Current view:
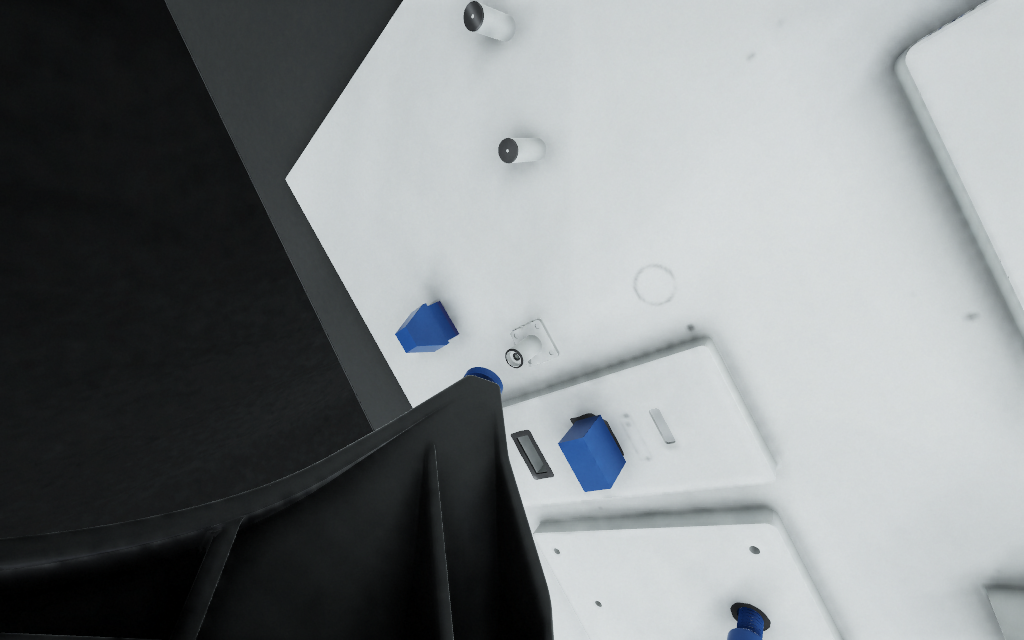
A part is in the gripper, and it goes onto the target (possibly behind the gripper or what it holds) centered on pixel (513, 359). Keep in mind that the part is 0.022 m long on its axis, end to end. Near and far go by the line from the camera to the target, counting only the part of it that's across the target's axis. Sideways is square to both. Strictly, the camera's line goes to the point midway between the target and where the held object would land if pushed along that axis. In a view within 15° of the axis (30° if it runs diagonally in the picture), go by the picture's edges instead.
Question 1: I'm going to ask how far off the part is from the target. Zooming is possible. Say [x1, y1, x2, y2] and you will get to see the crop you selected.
[440, 330, 540, 430]
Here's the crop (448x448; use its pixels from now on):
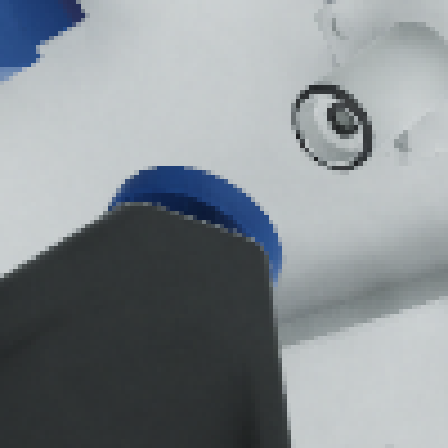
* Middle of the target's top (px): (329, 130)
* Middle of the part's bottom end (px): (198, 233)
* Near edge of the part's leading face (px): (252, 192)
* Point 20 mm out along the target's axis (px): (195, 229)
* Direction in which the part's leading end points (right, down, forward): [0.31, -0.54, 0.79]
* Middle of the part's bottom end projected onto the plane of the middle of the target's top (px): (333, 132)
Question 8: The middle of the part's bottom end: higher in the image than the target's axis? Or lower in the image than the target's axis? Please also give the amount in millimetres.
0.4 mm lower
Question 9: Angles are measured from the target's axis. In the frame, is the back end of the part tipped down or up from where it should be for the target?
down
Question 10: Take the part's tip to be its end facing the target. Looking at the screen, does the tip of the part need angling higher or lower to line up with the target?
Lower
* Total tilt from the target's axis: 18 deg
